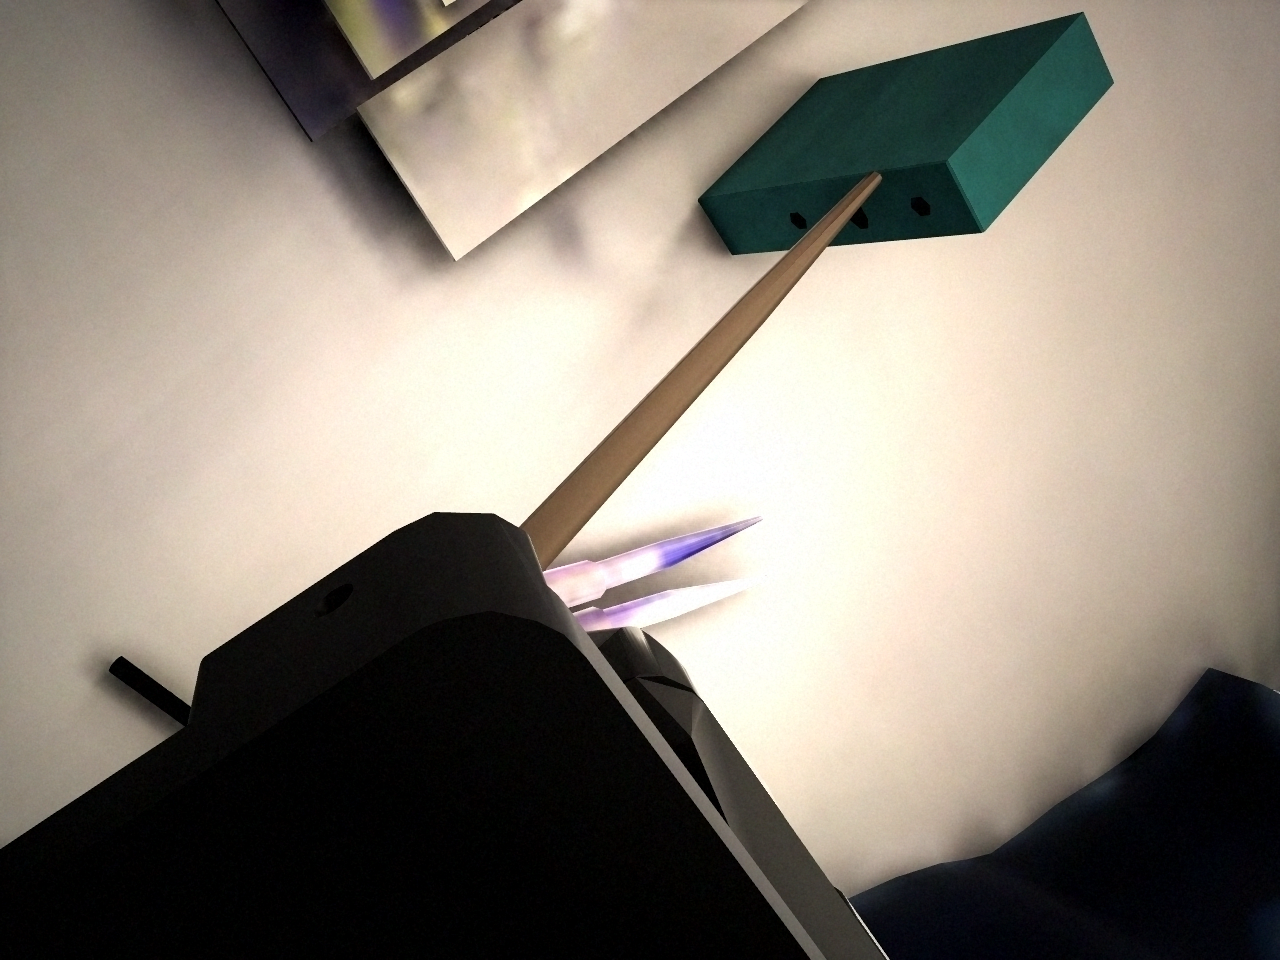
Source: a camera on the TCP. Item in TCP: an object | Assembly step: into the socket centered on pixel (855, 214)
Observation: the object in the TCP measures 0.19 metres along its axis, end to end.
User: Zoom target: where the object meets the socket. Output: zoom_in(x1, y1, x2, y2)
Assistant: zoom_in(740, 0, 1120, 380)
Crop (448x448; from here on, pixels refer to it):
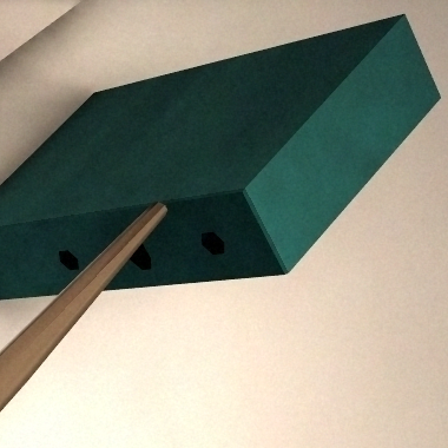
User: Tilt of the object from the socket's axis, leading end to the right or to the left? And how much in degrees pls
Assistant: 0°
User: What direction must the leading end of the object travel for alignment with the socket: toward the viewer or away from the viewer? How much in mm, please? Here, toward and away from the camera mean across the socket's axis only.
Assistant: Away, 23 mm
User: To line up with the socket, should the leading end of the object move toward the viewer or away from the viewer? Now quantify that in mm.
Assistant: Away, 23 mm
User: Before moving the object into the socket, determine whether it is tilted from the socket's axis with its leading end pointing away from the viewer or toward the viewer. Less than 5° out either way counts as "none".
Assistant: none
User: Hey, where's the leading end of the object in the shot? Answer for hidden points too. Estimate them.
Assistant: [159, 208]
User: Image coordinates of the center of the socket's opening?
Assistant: [136, 252]
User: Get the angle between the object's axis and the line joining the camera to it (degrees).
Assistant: 52°
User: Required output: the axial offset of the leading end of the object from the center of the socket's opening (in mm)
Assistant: 9 mm
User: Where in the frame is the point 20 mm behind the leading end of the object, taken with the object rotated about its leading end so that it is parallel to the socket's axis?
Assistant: [76, 296]
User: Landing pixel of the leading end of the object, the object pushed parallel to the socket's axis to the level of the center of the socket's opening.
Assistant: [192, 173]
